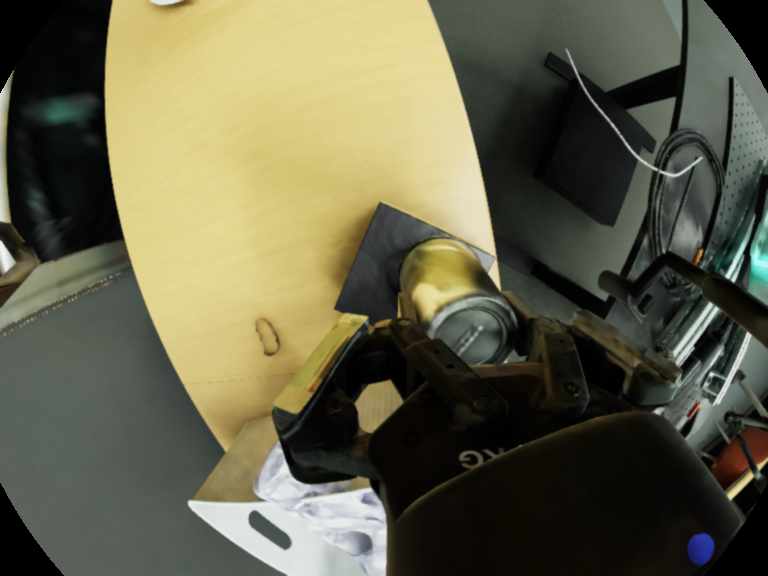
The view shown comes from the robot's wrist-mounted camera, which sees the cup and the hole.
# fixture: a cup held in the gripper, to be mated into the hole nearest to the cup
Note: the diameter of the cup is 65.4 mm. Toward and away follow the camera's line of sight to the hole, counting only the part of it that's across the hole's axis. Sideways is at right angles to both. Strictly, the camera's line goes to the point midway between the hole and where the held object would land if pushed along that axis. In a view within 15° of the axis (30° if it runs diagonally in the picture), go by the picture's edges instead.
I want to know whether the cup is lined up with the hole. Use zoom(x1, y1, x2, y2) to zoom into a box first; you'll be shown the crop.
zoom(340, 220, 550, 430)
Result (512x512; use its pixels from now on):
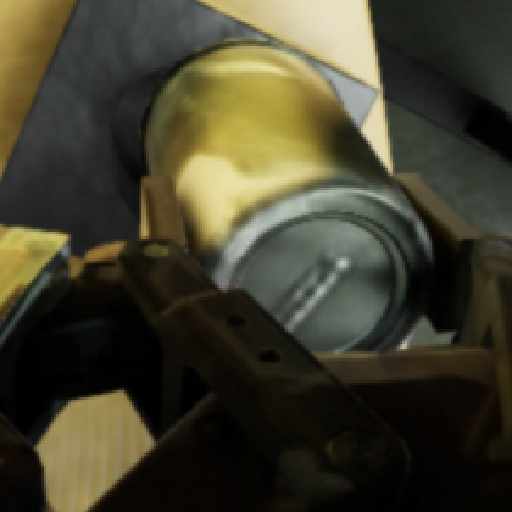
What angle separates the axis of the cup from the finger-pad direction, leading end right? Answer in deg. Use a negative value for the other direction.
0
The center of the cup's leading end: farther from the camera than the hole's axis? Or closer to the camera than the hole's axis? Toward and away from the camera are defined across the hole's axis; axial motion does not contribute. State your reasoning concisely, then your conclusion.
Leading end at (245, 141), hole at (203, 152)
Gap along the axis ≈ 22.8 mm
Pushed straight in, it lands at (236, 123)
Its miss has a component of 16.1 px closer to the camera
Scale that way ≈ 2.84 px/mm
Offset = 16.1 / 2.84 = 5.7 mm
Final answer: Closer
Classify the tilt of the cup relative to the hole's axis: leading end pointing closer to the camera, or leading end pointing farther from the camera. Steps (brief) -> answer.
If it were straight, the cup would be seen about 18° from end-on
It's seen about 21° from end-on
Its tail end leans 21 - 18 = 3° farther from the camera, so its leading end points closer to the camera
Final answer: Closer
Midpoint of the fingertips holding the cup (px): (281, 207)
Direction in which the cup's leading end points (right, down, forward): [0.02, -0.35, 0.94]
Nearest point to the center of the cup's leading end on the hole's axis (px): (208, 174)
